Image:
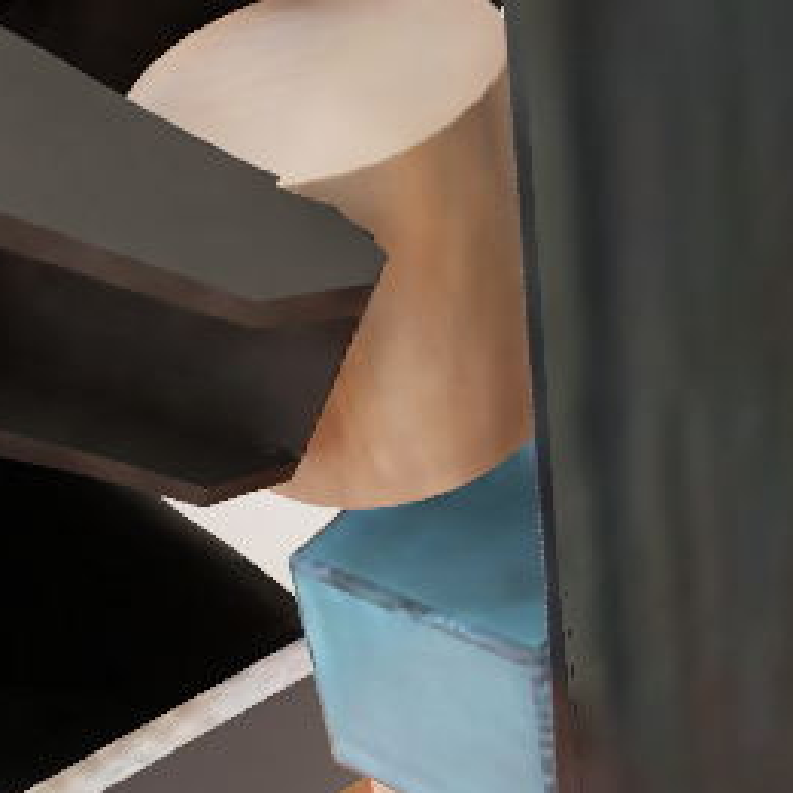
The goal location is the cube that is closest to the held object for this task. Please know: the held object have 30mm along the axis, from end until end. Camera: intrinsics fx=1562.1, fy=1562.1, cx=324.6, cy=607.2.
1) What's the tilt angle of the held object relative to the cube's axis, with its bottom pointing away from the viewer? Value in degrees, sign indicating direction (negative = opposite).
5
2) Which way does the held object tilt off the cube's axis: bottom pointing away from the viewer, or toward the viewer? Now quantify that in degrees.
5° away
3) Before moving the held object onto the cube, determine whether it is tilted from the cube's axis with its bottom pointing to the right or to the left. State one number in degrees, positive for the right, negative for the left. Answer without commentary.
3
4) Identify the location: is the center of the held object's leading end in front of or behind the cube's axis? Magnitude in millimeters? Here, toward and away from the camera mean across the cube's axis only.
3 mm in front
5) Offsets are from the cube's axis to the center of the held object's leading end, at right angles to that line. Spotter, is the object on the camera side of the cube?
Yes
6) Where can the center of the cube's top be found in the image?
(501, 513)
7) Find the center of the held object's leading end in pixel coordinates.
(390, 392)
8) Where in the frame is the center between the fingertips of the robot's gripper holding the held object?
(399, 223)
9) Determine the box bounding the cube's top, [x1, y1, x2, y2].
[277, 391, 728, 666]
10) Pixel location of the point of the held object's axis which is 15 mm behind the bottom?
(353, 245)
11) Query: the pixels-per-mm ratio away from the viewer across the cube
6.6
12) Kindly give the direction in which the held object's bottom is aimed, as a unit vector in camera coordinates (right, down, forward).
[0.23, 0.68, 0.70]
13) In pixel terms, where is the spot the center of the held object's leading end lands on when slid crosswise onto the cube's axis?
(483, 361)
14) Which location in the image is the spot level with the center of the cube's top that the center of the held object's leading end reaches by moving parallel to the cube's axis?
(416, 544)
